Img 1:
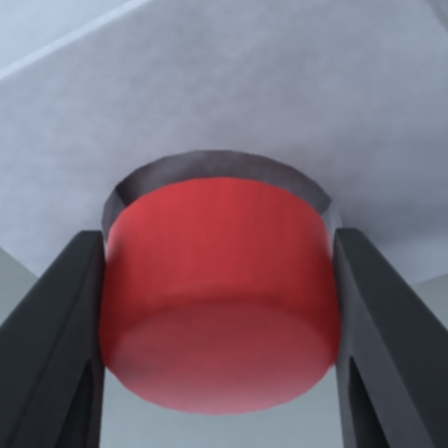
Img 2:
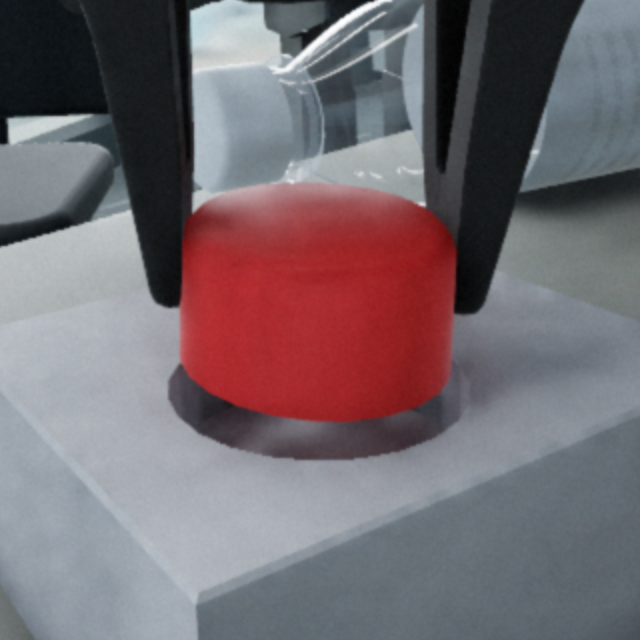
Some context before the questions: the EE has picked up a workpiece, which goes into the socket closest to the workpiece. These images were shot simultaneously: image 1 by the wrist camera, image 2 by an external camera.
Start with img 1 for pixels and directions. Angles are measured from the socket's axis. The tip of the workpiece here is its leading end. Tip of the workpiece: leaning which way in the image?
Left
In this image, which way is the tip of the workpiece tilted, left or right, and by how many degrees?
Left, 4 degrees
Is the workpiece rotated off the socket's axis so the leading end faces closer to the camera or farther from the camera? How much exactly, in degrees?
1° closer
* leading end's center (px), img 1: [218, 249]
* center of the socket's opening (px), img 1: [221, 232]
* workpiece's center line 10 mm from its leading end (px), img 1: [219, 317]
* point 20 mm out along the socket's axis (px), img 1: [213, 369]
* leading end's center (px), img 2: [312, 352]
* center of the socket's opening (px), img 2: [315, 382]
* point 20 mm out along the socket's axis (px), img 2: [308, 210]
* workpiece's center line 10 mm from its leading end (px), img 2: [314, 268]
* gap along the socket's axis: 3.3 mm
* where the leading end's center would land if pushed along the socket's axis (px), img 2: [314, 379]
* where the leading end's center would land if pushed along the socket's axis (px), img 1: [219, 230]
